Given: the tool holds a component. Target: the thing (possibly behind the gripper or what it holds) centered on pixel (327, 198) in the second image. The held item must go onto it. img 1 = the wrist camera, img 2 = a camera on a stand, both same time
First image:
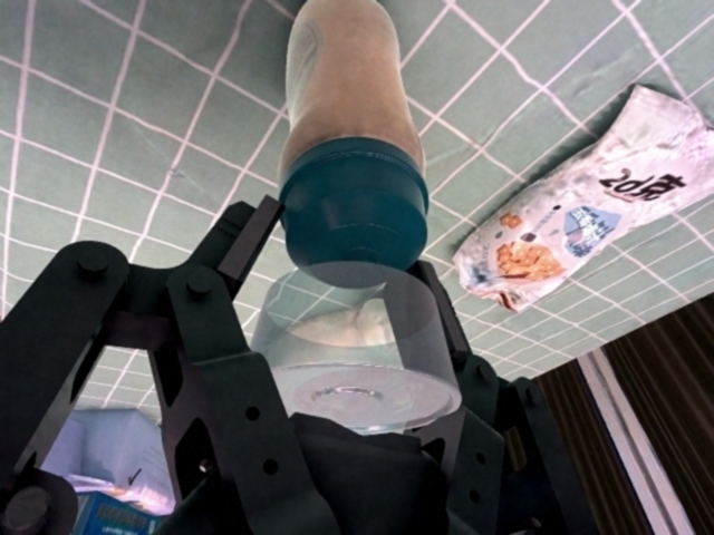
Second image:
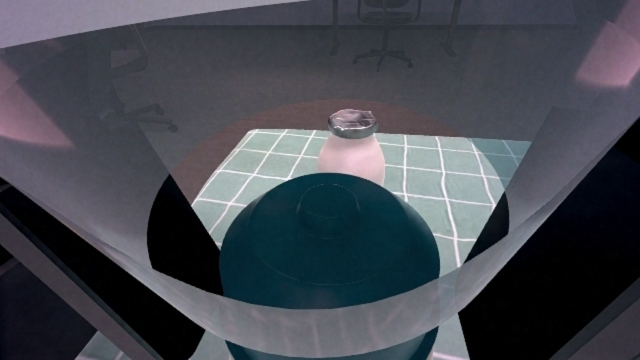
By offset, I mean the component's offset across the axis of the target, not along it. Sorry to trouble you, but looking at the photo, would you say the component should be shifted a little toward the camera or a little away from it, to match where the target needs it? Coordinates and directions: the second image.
away

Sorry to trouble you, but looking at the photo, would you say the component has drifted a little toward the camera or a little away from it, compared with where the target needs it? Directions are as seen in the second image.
toward

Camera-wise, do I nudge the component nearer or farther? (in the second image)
farther

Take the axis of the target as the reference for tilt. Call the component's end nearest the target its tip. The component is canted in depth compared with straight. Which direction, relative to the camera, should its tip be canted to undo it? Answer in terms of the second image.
Toward the camera

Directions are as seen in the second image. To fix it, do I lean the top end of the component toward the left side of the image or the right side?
Right side

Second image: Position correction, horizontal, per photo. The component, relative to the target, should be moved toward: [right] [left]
Right
